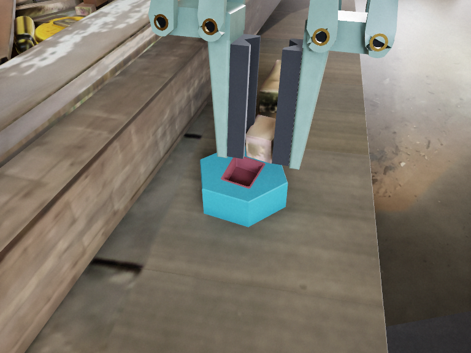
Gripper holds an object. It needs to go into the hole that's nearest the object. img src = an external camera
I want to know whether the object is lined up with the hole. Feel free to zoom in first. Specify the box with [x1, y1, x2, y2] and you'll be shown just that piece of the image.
[190, 80, 330, 220]
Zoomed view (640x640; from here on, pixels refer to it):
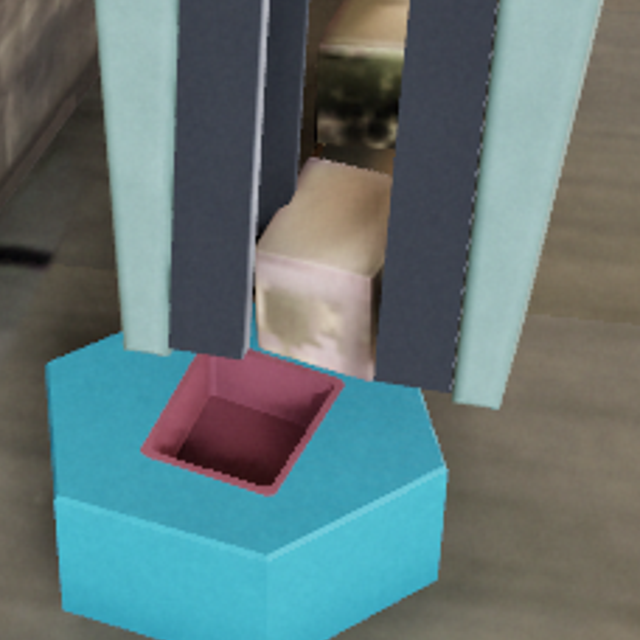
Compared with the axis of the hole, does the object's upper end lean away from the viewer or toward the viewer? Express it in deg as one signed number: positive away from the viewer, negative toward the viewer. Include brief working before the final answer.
Bottom at x=340, y=312
10 mm back along its center line: x=343, y=233
If it were straight, that would be at x=343, y=232
The difference has a component of 1.5 px toward the viewer
At about 5.22 px/mm, that's 1.5 / 5.22 = 0.3 mm
Its upper end leans asin(0.3 / 10) = 2° that way, so its bottom points away from the viewer
Answer: -2
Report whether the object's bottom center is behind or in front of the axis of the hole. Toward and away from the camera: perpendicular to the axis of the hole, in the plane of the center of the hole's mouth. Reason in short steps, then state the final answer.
Bottom at x=340, y=312, hole at x=238, y=412
Gap along the axis ≈ 16.2 mm
Pushed straight in, it lands at x=334, y=431
Its miss has a component of 17.2 px toward the viewer
Scale that way ≈ 5.48 px/mm
Offset = 17.2 / 5.48 = 3.1 mm
Answer: In front
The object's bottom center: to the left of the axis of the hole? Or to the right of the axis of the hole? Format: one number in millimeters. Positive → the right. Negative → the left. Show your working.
Bottom at x=340, y=312, hole at x=238, y=412
Gap along the axis ≈ 16.2 mm
Pushed straight in, it lands at x=334, y=431
Its miss has a component of 96.4 px to the right
Scale that way ≈ 8.91 px/mm
Offset = 96.4 / 8.91 = 10.8 mm
Answer: +10.8
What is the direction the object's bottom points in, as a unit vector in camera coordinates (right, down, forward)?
[0.01, 0.76, 0.65]
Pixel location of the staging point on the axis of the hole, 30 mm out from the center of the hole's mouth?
x=239, y=181
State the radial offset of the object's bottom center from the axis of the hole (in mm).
11.3 mm
